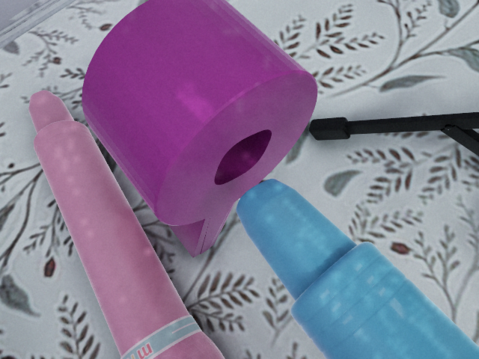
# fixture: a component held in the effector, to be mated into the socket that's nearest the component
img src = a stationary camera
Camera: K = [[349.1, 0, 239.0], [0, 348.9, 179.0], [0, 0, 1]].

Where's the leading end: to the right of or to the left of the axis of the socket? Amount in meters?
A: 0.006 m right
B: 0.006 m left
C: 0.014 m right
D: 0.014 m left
B
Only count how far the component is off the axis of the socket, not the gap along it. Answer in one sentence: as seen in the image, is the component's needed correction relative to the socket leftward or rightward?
Its needed correction is rightward.
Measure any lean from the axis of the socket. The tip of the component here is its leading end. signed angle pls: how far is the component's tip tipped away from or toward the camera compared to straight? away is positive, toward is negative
+5°
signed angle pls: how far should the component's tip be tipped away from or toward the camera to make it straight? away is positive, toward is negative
-5°
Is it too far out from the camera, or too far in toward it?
Too far in toward the camera, 6 mm.
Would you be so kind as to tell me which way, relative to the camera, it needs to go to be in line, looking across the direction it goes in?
Away from the camera
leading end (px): (254, 194)
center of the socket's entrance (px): (243, 158)
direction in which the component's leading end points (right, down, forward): [-0.61, -0.68, 0.41]
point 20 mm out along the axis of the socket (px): (278, 196)
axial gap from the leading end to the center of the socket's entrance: 0.015 m
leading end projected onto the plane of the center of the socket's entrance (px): (227, 164)
